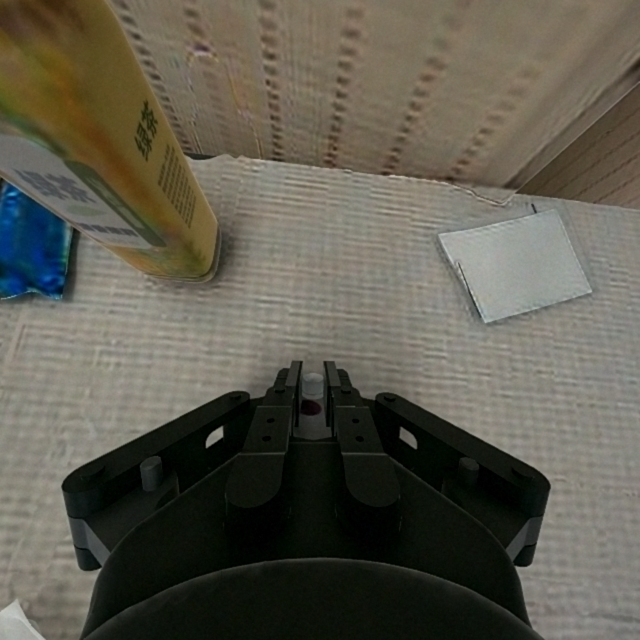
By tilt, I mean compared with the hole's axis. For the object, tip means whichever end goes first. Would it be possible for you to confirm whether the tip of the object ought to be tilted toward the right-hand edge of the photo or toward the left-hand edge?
It ought to be tilted toward the left-hand edge.
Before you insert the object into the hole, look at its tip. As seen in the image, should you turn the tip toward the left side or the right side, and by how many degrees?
The left side, 7 degrees
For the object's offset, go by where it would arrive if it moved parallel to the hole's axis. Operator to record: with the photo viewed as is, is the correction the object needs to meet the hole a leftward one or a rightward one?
Leftward
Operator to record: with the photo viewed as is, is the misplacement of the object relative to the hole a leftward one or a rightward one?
Rightward
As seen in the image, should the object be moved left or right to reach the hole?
Left
